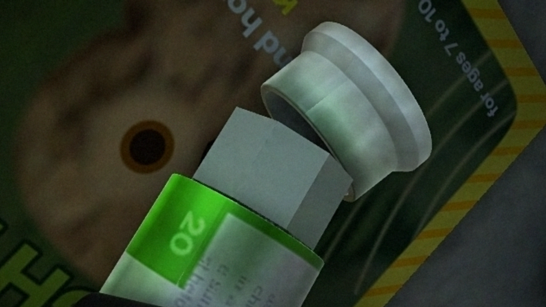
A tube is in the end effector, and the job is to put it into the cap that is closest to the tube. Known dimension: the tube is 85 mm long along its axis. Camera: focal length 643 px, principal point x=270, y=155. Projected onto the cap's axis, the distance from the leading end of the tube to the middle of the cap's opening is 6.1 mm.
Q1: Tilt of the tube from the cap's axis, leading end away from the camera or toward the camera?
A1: away
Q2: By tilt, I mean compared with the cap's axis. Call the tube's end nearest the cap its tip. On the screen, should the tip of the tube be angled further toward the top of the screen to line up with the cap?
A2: No
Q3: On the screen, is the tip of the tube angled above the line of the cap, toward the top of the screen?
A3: Yes
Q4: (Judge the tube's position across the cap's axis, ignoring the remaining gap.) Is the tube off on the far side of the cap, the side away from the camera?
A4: No
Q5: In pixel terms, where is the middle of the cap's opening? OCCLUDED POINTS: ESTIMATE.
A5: x=306, y=144
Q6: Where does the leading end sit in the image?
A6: x=290, y=146
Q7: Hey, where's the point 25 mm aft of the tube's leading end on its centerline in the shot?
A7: x=212, y=278
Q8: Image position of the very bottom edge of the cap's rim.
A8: x=346, y=196
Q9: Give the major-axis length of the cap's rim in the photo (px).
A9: 131 px
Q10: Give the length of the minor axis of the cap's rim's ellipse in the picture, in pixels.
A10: 28 px
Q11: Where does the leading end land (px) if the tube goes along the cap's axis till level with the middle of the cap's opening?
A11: x=318, y=125
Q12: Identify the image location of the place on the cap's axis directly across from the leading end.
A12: x=281, y=163
